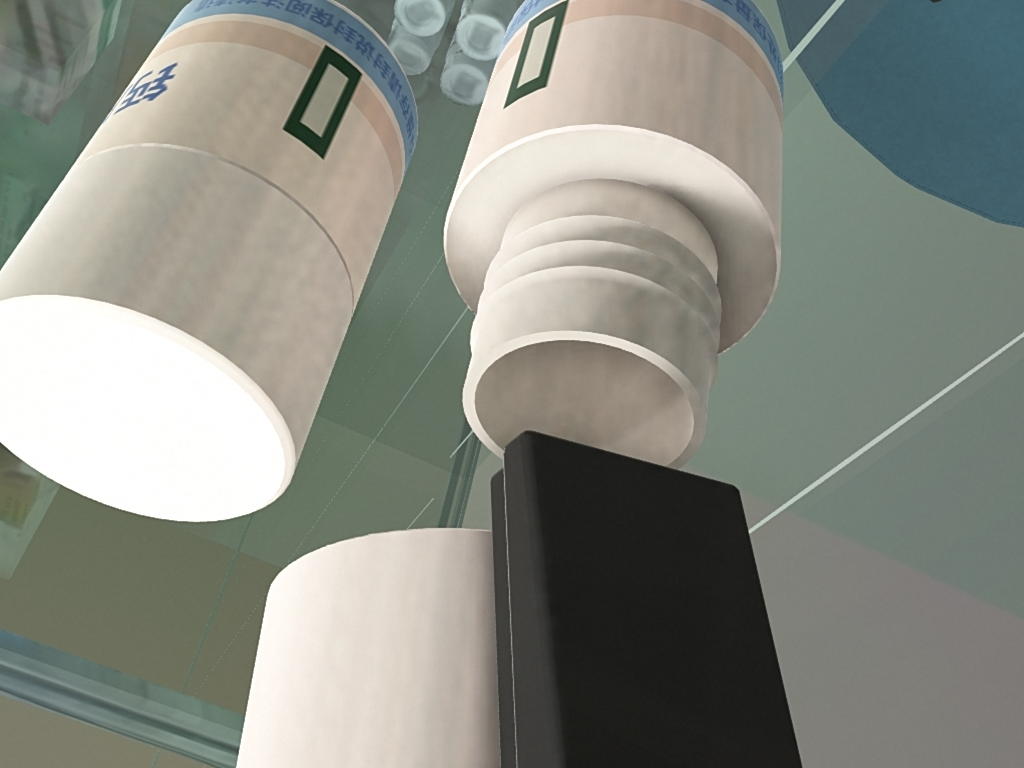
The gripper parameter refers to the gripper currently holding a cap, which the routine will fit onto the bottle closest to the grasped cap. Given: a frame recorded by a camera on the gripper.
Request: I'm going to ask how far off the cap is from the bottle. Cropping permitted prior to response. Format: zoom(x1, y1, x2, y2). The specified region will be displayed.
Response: zoom(230, 158, 840, 768)
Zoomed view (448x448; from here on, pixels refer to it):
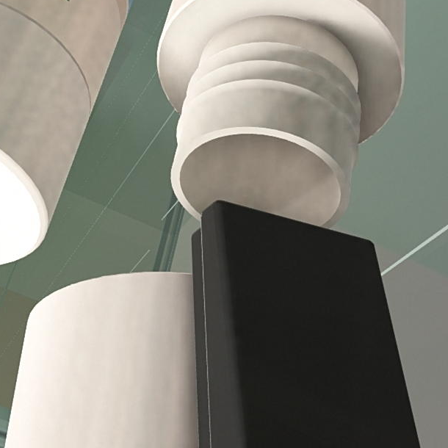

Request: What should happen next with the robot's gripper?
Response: Tilt the cap's tail end 8 deg to the left and 5 deg toward the viewer, pivoting on its leading end. Move the cap 7.5 mm to the right and 10.0 mm toward the viewer. Then guide it straight on.
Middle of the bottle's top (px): (258, 189)
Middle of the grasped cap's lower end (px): (175, 338)
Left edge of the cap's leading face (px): (28, 328)
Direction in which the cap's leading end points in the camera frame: [0.04, -0.82, 0.57]
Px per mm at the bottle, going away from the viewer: 4.4
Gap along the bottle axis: 20.7 mm
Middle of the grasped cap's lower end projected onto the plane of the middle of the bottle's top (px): (201, 219)
